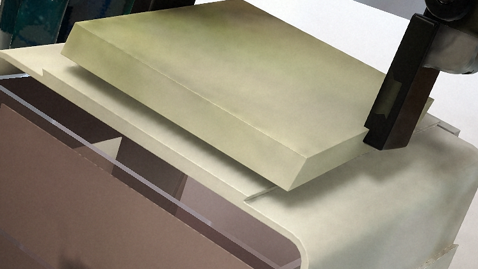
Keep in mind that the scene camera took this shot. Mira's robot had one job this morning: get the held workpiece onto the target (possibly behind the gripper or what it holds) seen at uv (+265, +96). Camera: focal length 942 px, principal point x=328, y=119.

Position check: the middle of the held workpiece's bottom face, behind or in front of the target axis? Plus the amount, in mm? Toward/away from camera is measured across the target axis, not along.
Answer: in front, 12 mm
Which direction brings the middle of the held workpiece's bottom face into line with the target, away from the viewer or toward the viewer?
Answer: away
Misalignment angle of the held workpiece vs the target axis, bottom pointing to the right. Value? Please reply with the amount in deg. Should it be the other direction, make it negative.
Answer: 1
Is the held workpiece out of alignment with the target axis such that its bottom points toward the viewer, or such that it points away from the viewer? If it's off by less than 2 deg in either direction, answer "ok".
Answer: ok
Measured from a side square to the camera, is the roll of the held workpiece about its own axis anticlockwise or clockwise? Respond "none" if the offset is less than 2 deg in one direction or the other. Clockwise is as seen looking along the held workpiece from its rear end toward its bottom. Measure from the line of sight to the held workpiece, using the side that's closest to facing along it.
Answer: clockwise
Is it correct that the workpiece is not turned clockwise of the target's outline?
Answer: Yes
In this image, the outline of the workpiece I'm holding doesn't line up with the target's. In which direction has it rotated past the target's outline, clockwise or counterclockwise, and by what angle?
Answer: Counterclockwise, 2°.
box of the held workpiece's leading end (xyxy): [52, 22, 422, 192]
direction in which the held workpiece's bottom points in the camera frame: [-0.31, 0.87, 0.37]
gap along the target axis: 5 mm
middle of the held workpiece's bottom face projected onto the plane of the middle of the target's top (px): x=247, y=106
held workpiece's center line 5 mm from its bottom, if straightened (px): x=257, y=77
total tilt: 1 deg
